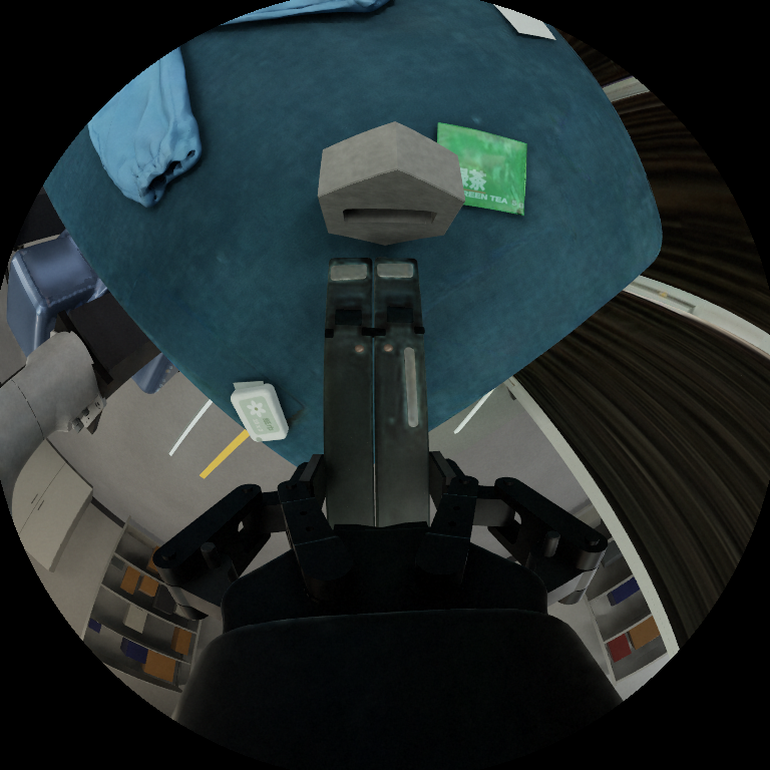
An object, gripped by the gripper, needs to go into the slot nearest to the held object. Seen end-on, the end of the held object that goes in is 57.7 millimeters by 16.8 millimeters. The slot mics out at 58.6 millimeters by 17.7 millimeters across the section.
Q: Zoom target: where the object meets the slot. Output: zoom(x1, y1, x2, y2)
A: zoom(140, 140, 600, 600)
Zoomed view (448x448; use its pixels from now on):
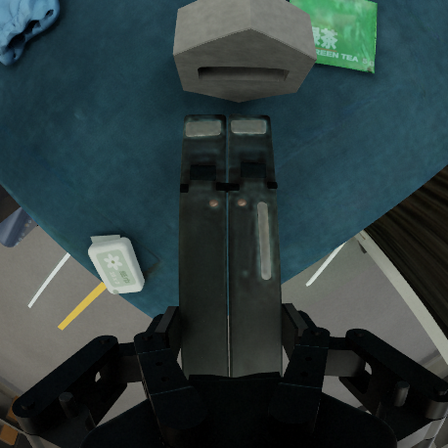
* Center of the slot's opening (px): (243, 73)
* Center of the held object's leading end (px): (227, 119)
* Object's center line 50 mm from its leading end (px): (227, 185)
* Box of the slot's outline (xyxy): [197, 67, 290, 82]
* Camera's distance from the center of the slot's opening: 18.5 cm
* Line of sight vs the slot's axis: 59 degrees
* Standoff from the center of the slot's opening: 26.9 mm
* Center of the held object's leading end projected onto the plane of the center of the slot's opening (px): (227, 85)
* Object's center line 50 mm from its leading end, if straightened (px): (227, 190)
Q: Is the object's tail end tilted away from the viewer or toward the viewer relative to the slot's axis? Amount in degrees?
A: Toward, 14 degrees
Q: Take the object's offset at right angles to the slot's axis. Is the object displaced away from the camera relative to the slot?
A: Yes
